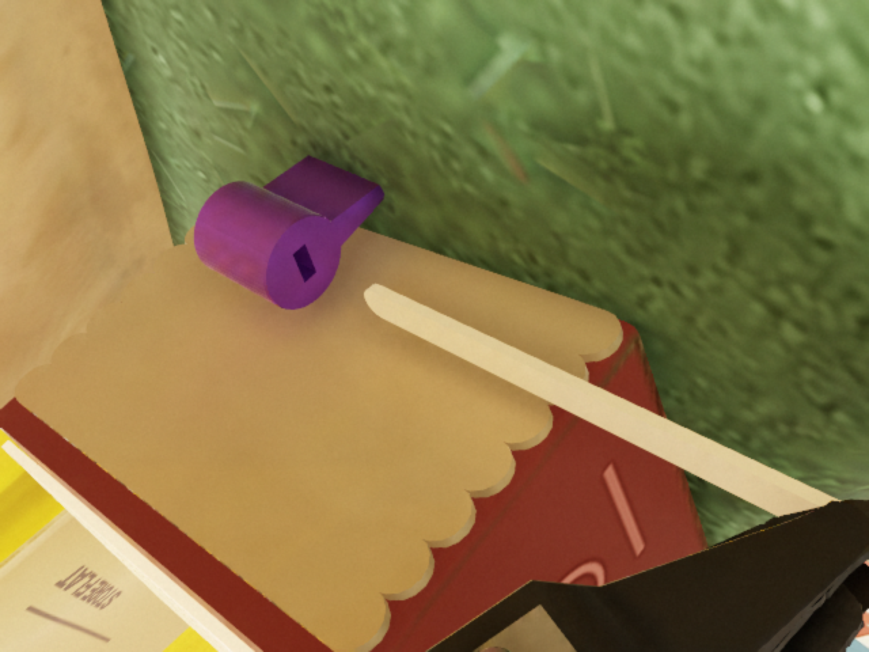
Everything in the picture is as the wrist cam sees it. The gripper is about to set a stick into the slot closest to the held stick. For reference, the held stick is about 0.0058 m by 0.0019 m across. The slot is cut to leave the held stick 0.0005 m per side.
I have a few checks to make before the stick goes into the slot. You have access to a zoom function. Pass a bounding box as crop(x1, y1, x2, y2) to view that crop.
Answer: crop(270, 80, 560, 370)
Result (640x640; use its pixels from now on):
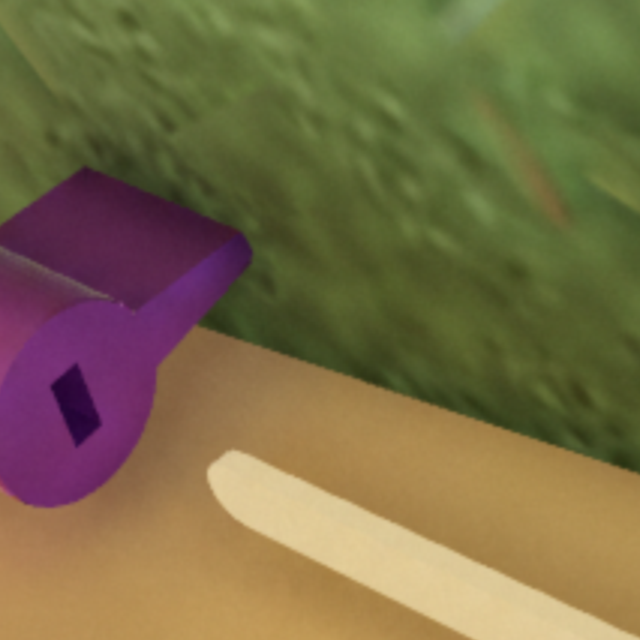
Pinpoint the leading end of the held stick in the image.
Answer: [218, 476]
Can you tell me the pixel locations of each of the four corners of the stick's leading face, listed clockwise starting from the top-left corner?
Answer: [200, 459], [218, 444], [236, 494], [218, 508]
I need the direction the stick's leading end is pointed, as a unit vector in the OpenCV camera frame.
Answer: [-0.69, -0.33, 0.64]
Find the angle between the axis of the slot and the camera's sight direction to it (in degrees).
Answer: 48
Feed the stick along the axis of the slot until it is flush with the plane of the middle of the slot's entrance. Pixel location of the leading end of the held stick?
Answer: [104, 418]
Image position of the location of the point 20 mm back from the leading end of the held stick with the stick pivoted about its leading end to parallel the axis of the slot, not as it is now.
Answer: [416, 577]
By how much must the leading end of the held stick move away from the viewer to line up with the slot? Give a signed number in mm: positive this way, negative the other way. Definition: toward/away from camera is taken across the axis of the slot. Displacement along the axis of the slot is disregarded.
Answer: -4
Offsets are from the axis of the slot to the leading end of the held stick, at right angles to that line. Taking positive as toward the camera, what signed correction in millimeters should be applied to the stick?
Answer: +4 mm
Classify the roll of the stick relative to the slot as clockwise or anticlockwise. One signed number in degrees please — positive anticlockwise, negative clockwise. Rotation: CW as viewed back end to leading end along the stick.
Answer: -3
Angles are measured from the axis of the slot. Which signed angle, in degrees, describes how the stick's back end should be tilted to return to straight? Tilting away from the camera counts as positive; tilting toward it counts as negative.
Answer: +7°
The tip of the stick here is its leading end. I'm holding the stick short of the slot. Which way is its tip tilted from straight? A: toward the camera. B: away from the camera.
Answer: B
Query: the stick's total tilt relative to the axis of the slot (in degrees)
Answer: 7
